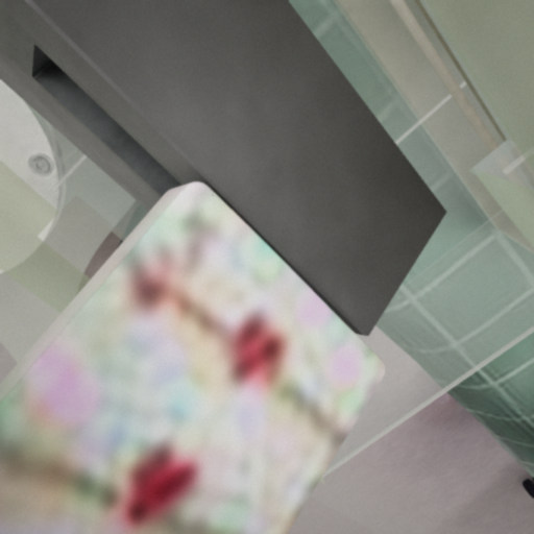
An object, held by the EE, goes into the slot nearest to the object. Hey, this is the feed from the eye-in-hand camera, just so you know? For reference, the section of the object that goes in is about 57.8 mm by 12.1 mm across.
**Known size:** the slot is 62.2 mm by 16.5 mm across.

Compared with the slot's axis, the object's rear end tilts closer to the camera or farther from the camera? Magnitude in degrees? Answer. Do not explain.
Farther, 1.3°

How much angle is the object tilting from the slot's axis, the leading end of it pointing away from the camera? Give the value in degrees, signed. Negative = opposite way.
-1.3

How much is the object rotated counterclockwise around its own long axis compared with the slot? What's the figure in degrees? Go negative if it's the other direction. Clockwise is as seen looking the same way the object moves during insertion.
-0.6

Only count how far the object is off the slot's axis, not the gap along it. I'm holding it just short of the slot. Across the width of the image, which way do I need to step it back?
To the left.

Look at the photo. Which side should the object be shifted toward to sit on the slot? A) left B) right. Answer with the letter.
A
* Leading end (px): (290, 278)
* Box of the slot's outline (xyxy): [32, 43, 283, 281]
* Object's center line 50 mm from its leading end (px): (126, 503)
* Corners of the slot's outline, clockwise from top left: (34, 43), (283, 281), (249, 277), (32, 76)
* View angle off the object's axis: 74.7°
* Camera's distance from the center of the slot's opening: 9.8 cm

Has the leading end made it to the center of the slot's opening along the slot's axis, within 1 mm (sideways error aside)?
Yes
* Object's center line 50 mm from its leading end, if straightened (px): (126, 506)
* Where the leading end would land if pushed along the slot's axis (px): (291, 276)
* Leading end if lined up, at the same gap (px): (162, 186)
